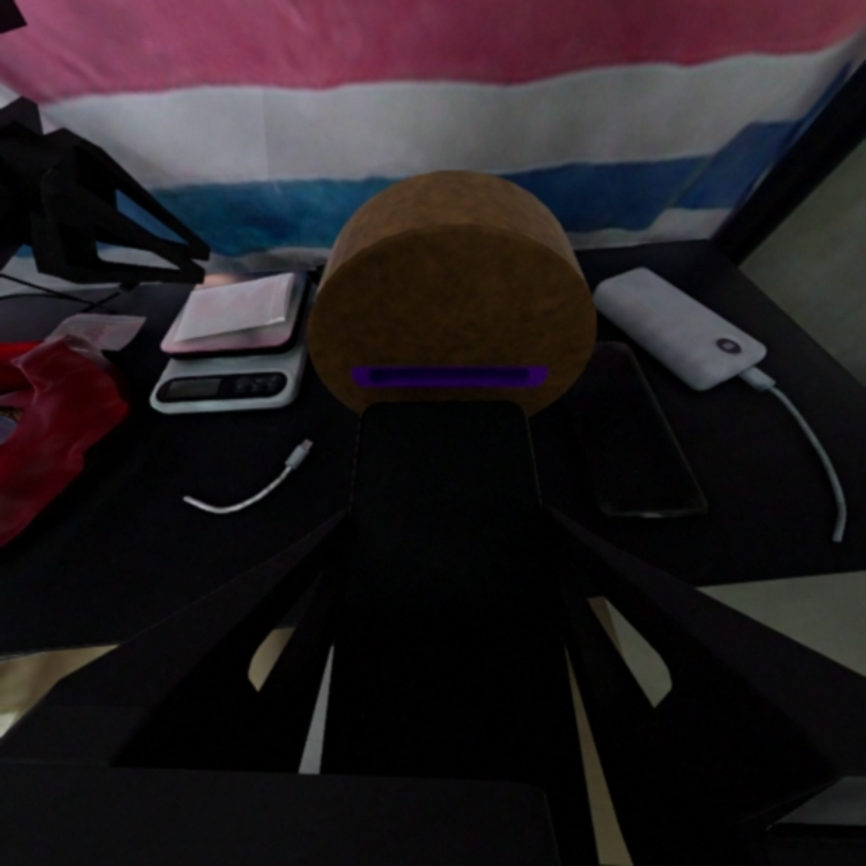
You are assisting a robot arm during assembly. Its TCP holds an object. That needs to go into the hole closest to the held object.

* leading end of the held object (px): (442, 403)
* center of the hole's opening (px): (448, 377)
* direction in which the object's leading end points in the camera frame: [-0.01, -0.92, 0.39]
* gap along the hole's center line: 15.2 mm
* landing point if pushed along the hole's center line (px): (442, 378)
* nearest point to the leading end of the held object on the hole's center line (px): (448, 402)
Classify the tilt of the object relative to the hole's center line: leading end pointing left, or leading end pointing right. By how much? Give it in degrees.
left, 0.9°
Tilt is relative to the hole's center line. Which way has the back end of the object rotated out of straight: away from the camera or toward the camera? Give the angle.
Away from the camera, 4.7°
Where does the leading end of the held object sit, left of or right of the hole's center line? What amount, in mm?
left, 3.0 mm
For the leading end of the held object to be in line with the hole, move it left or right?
right
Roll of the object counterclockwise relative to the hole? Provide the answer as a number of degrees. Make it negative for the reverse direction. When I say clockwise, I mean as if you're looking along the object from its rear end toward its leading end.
0.1
